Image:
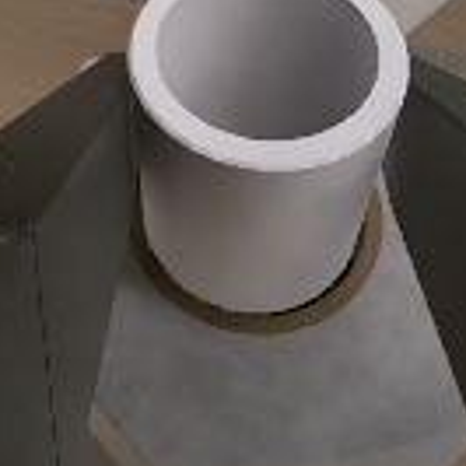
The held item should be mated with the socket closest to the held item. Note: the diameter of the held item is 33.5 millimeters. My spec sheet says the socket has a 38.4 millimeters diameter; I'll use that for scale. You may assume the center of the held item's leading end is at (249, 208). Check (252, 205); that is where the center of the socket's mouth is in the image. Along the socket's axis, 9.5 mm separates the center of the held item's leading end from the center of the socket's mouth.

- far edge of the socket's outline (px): (258, 113)
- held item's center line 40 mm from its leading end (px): (265, 49)
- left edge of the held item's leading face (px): (145, 197)
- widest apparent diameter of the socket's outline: 225 px
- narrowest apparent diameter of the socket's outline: 202 px
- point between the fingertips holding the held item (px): (243, 86)
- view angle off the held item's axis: 28.1 degrees
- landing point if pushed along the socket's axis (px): (247, 235)
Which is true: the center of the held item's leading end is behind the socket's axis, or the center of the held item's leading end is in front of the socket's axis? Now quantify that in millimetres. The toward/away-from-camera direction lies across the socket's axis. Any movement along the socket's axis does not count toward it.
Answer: in front, 5.7 mm
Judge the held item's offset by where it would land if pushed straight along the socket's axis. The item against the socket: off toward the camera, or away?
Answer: toward the camera
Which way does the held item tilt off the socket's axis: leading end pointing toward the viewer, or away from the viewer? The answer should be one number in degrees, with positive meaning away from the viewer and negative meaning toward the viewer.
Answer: -0.3
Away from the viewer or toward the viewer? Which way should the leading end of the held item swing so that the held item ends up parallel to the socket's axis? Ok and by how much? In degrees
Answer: away, 0.3 degrees
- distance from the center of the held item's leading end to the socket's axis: 5.7 mm
